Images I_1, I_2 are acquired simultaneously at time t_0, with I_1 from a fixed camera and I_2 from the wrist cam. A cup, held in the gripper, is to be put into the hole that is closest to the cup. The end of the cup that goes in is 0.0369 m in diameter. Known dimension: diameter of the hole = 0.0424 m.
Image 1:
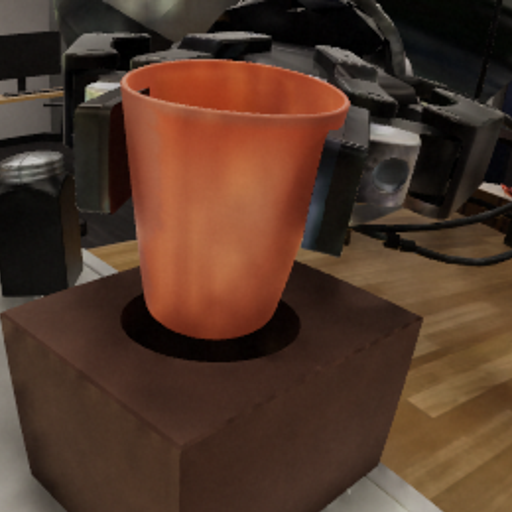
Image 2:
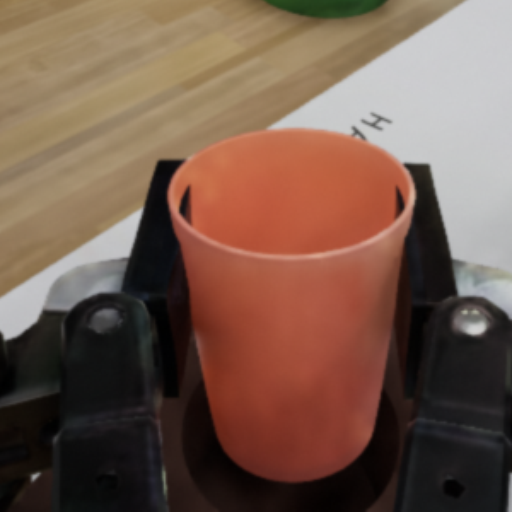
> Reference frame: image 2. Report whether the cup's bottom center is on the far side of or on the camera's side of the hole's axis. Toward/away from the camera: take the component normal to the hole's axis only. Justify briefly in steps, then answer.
Image 2: bottom at (295, 421), hole at (291, 428)
Image 1: bottom at (210, 300), hole at (211, 315)
Let g be the gap along the axis, d the offset away from image 2's camera, and s the offset to the right in image 2
s ≈ 0.6 mm
In image 2 it looks 1.3 mm out along the axis: 0.54 g + 0.84 d = 1.3
In image 1 it looks 3.5 mm out along the axis: 0.89 g - 0.43 d + 0.13 s = 3.5
Solving: g = 3.5 mm, d = -0.7 mm
Final answer: camera's side
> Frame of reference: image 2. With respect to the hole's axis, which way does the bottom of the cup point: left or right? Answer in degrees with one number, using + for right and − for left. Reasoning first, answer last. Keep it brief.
Bottom at (295, 421)
50 mm back along its center line: (292, 195)
If it were straight, that would be at (319, 236)
The difference has a component of 33.3 px left
At about 6.22 px/mm, that's 33.3 / 6.22 = 5.4 mm
Its tail end leans asin(5.4 / 50) = 6° that way, so its bottom points right
Final answer: 6
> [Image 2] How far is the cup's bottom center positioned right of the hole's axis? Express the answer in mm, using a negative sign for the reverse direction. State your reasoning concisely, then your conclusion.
Bottom at (295, 421), hole at (291, 428)
Gap along the axis ≈ 3.5 mm
Pushed straight in, it lands at (294, 432)
Its miss has a component of 3.1 px right
Scale that way ≈ 5.21 px/mm
Offset = 3.1 / 5.21 = 0.6 mm
Final answer: 0.6
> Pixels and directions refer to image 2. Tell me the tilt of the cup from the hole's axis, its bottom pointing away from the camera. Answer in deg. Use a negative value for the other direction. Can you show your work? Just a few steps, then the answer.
If it were straight, the cup would be seen about 33° from end-on
It's seen about 45° from end-on
Its tail end leans 45 - 33 = 12° away from the camera, so its bottom points towards the camera
Final answer: -12
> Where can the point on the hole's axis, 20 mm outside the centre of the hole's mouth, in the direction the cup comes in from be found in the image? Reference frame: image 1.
(215, 235)
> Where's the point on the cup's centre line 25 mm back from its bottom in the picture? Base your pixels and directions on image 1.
(221, 206)
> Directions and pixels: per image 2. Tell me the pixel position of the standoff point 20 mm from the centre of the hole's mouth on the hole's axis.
(299, 364)
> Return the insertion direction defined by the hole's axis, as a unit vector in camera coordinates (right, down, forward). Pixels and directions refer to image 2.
[-0.08, 0.79, 0.61]
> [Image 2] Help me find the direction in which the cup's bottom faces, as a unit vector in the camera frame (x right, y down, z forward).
[0.01, 0.90, 0.43]
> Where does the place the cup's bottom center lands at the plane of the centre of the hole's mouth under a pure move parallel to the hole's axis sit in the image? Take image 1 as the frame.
(209, 314)
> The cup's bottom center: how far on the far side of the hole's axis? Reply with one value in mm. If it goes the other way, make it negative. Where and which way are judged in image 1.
0.9
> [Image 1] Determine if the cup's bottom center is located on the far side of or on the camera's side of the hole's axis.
far side
